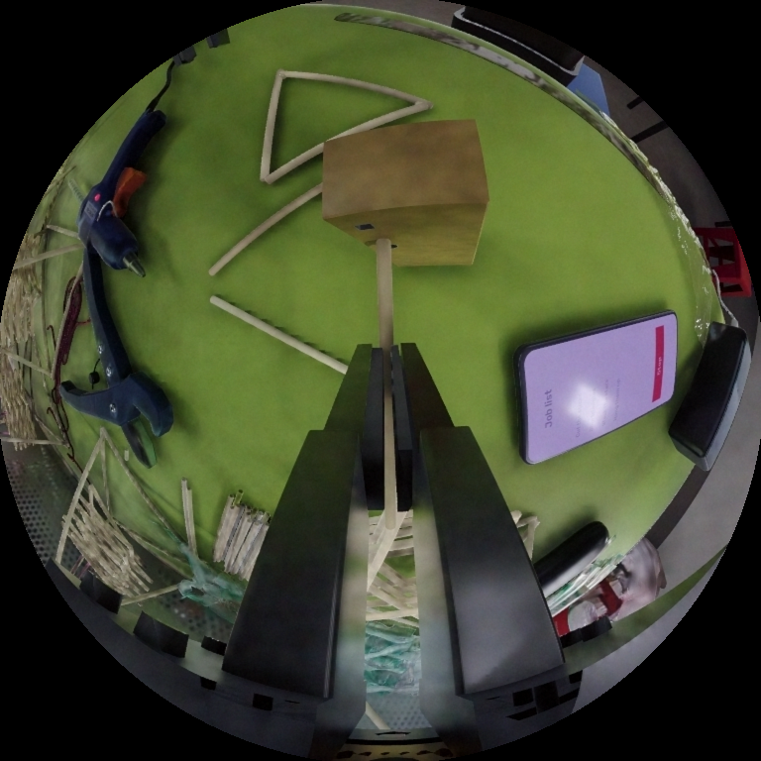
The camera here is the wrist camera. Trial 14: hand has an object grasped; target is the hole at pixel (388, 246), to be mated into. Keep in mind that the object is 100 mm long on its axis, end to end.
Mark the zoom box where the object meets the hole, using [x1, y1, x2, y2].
[340, 200, 480, 340]
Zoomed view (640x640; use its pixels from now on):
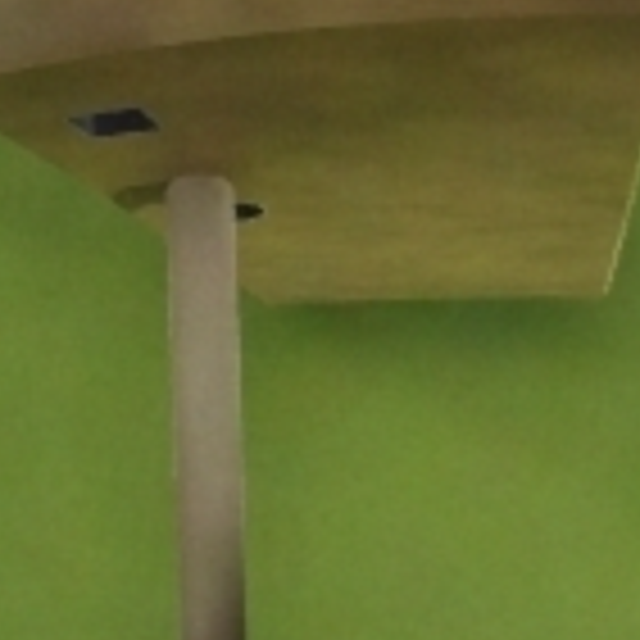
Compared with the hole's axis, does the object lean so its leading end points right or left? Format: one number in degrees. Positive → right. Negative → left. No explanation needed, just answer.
0
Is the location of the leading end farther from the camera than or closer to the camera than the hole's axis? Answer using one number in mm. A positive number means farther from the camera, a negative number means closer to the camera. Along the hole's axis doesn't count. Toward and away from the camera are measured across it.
-10
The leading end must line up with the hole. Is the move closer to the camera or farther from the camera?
farther
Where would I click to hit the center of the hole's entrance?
(223, 212)
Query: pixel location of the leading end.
(199, 180)
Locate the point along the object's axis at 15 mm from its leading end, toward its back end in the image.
(206, 410)
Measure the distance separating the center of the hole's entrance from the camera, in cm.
8.9 cm
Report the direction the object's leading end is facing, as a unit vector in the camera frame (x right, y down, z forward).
[-0.03, -0.97, -0.23]
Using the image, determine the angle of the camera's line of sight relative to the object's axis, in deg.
73
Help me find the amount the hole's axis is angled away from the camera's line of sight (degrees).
76
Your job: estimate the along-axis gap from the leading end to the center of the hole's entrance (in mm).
0
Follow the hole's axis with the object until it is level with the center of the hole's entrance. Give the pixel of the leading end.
(198, 177)
